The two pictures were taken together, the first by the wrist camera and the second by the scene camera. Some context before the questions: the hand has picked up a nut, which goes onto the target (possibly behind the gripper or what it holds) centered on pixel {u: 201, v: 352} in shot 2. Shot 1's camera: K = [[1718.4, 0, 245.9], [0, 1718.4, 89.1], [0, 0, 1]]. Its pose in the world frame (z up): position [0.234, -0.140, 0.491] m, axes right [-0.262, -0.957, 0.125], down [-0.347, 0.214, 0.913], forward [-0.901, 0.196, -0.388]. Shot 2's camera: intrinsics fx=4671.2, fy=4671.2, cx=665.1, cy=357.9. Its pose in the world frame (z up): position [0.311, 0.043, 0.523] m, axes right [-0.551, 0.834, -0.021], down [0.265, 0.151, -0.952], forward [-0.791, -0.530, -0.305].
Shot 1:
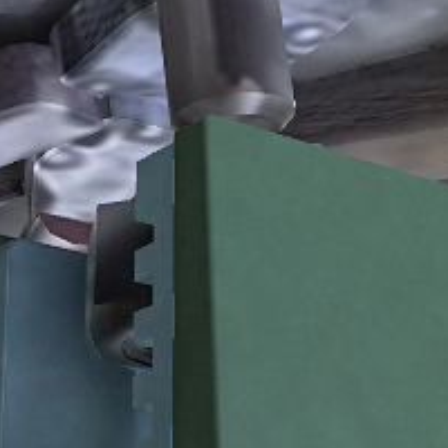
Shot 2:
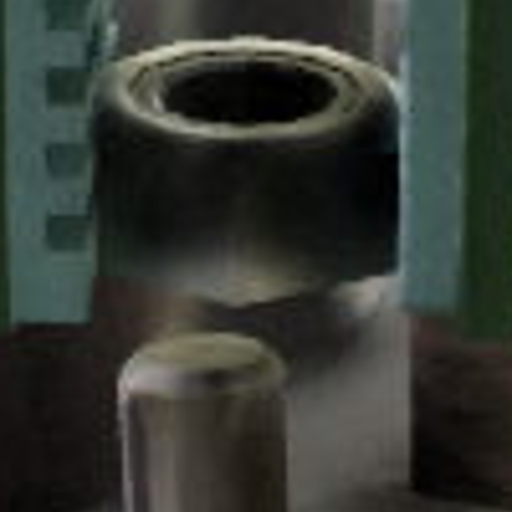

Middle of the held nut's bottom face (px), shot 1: (210, 234)
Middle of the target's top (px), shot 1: (234, 132)
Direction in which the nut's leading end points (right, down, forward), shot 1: [0.00, -0.91, 0.42]
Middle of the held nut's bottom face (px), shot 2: (244, 235)
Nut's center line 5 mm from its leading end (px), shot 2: (244, 149)
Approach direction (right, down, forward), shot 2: [0.02, 0.95, 0.30]
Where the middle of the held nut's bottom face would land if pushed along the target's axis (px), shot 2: (250, 356)
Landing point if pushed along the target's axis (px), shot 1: (199, 144)

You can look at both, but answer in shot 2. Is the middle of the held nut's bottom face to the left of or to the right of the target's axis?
Right

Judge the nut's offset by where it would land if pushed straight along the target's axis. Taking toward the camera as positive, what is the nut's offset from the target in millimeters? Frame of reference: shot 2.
1.2 mm

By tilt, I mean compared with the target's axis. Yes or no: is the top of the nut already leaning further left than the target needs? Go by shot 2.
no

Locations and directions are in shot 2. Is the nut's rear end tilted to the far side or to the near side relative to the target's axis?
Near side

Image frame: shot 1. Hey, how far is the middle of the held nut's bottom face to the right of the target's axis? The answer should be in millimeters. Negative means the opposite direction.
-2.6
